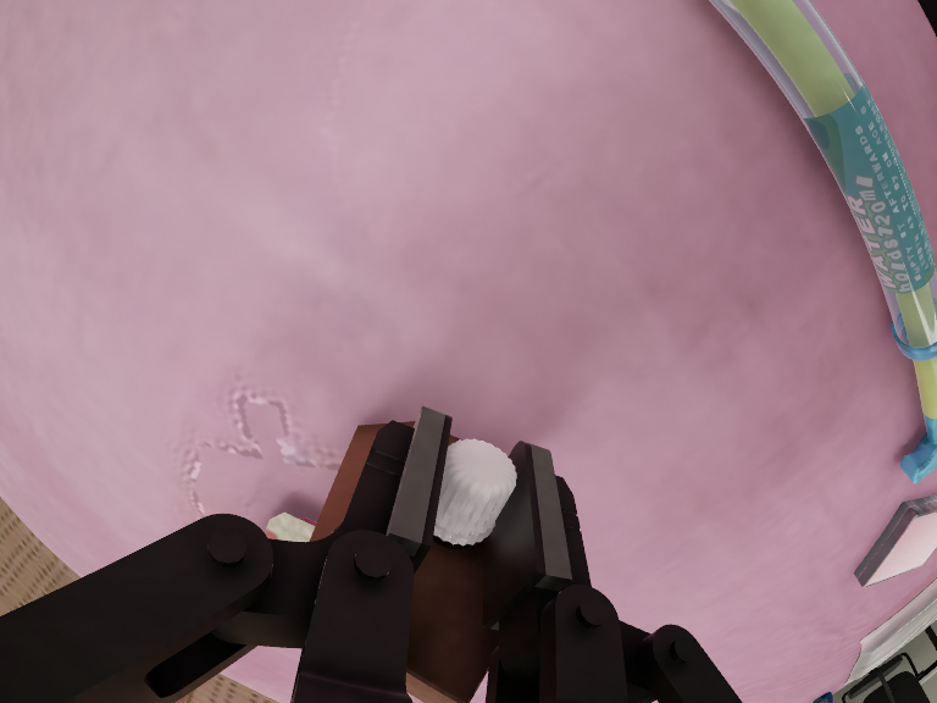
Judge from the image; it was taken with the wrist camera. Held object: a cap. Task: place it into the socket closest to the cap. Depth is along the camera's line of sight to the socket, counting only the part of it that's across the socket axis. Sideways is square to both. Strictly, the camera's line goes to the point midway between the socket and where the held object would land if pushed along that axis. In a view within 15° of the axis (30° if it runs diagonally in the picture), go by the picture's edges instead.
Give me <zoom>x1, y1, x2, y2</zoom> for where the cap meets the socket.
<zoom>330, 400, 550, 620</zoom>
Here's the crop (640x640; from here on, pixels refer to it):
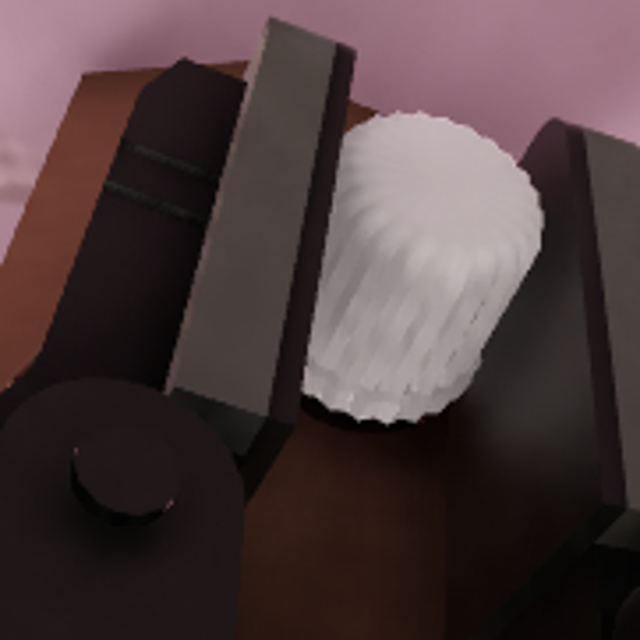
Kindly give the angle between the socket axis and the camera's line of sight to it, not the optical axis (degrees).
34.2
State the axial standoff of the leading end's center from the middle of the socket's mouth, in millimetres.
9.0
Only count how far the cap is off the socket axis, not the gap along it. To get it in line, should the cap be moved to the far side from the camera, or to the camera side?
To the far side from the camera, 5.3 mm.
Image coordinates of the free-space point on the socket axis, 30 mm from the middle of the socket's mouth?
(493, 125)
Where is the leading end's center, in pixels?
(366, 332)
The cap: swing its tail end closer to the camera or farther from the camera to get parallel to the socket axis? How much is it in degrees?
8.8° closer
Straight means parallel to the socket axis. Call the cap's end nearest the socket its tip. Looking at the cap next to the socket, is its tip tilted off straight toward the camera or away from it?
Its tip is tilted off toward the camera.
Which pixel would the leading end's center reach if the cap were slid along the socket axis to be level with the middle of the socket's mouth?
(332, 382)
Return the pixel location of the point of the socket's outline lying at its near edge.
(304, 413)
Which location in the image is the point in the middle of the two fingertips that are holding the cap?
(404, 224)
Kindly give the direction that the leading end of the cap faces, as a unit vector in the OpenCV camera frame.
[-0.34, 0.83, 0.44]
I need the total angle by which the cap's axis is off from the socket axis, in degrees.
9.7
